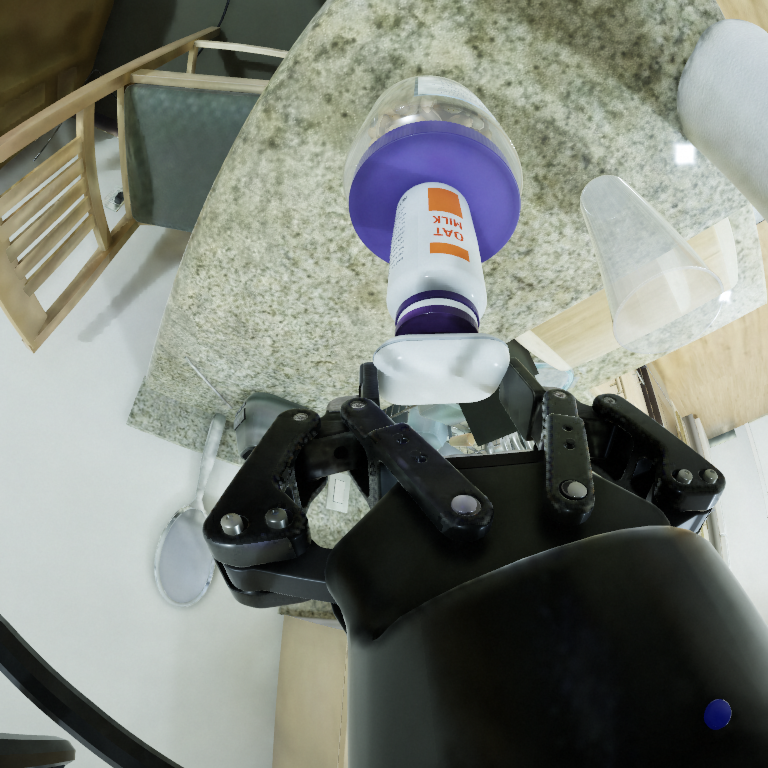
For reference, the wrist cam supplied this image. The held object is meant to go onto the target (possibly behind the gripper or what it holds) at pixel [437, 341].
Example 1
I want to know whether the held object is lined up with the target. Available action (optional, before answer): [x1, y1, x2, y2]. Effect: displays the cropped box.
[340, 240, 510, 410]
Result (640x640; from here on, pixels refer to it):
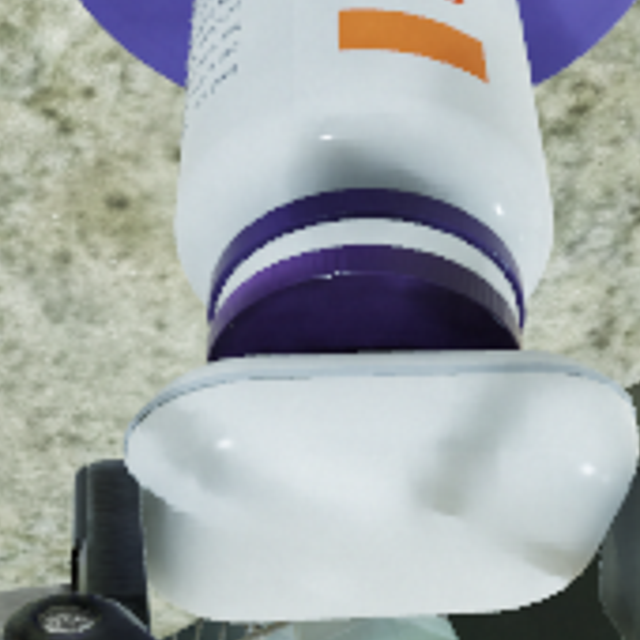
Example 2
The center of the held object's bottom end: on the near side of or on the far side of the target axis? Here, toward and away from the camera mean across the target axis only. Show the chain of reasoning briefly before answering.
Leading end at (370, 428), target at (365, 383)
Gap along the axis ≈ 3.0 mm
Pushed straight on, it lands at (369, 408)
Its miss has a component of 25.5 px to the far side
Scale that way ≈ 5.05 px/mm
Offset = 25.5 / 5.05 = 5.0 mm
=> far side
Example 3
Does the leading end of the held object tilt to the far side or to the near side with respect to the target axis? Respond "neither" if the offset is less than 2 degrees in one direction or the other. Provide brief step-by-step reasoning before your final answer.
If it were straight, the held object would be seen about 53° from end-on
It's seen about 58° from end-on
Its back end leans 58 - 53 = 5° to the far side, so its leading end points to the near side
=> near side
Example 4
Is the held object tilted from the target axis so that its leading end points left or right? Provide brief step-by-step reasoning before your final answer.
Leading end at (370, 428)
10 mm back along its center line: (379, 499)
If it were straight, that would be at (371, 497)
The difference has a component of 8.0 px right
At about 8.47 px/mm, that's 8.0 / 8.47 = 0.9 mm
Its back end leans asin(0.9 / 10) = 5° that way, so its leading end points left
=> left
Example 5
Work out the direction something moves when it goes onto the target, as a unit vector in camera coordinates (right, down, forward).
[0.07, -0.85, 0.53]
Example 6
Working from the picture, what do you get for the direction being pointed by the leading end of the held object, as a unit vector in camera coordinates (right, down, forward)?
[-0.04, -0.88, 0.48]
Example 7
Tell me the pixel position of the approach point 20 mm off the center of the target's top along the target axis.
(367, 523)
